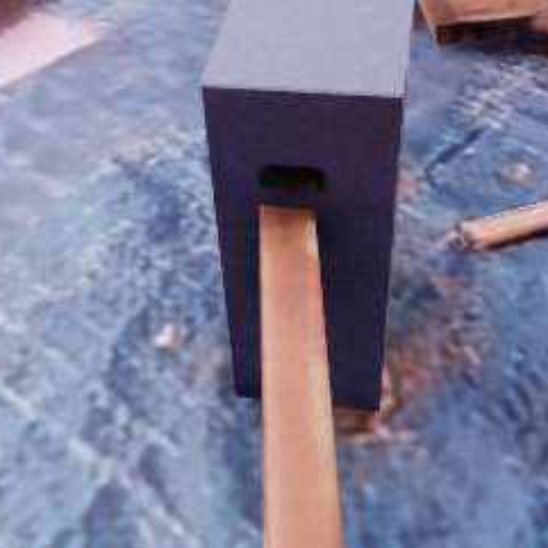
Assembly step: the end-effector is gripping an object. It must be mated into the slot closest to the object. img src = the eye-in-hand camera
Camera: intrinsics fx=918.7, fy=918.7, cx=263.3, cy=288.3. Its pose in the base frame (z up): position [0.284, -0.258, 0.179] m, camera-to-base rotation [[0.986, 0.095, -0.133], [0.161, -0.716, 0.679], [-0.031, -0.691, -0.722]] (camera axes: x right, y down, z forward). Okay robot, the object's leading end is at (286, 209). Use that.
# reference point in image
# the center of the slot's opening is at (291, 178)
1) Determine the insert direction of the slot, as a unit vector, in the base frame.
[0.00, 1.00, 0.00]
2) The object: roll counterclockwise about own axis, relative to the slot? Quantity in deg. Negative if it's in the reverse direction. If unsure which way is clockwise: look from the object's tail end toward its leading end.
-12
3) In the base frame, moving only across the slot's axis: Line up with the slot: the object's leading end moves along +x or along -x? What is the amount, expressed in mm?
1 mm +x
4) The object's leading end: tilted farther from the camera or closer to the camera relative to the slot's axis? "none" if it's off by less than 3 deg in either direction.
none
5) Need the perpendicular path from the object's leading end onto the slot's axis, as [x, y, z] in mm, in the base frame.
[0.7, 0.0, 6.0]
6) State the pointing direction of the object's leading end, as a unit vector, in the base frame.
[-0.17, 0.98, 0.05]
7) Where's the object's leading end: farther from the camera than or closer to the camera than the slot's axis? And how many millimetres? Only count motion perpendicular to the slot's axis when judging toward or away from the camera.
6 mm farther
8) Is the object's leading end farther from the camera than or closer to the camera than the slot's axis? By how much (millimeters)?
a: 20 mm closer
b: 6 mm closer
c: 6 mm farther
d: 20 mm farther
c
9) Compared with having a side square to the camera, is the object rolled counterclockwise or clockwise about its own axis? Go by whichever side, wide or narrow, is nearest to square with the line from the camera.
Clockwise
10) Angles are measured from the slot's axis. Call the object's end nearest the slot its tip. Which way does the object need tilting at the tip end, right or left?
Right
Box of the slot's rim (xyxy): [260, 165, 322, 190]
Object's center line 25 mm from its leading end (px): (290, 311)
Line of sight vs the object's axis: 44 deg
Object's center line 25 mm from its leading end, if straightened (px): (265, 305)
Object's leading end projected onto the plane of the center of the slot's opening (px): (288, 202)
